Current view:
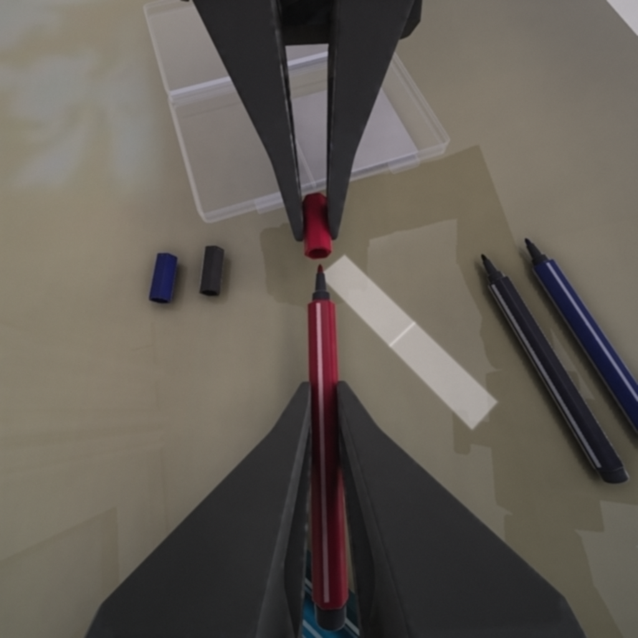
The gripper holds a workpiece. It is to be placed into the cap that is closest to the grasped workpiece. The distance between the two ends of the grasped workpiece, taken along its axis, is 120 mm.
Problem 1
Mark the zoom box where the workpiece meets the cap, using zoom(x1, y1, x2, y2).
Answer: zoom(260, 220, 390, 350)
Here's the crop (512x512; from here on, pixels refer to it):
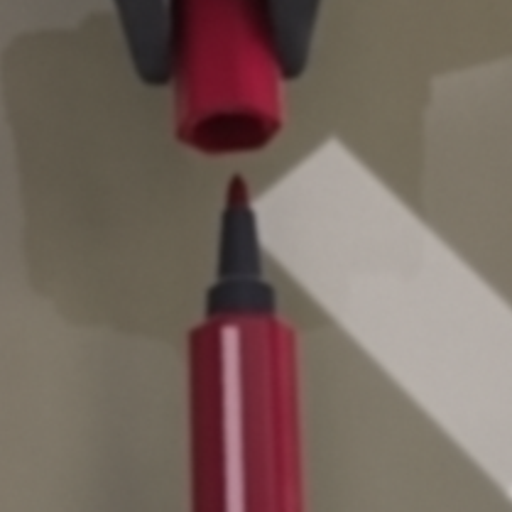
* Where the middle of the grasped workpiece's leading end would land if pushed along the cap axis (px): (234, 139)
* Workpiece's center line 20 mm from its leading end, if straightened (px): (247, 352)
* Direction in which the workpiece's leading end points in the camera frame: [-0.03, -0.96, 0.27]
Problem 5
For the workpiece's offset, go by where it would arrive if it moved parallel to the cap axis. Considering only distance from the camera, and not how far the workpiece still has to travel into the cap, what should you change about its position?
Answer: Move it closer to the camera
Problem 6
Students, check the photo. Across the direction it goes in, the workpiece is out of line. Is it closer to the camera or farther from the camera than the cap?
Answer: Farther
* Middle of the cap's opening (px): (228, 132)
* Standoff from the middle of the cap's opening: 4.0 mm
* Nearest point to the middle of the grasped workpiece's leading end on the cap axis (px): (230, 166)
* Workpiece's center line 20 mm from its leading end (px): (242, 352)
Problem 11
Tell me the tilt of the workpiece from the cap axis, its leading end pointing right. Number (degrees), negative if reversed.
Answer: +1
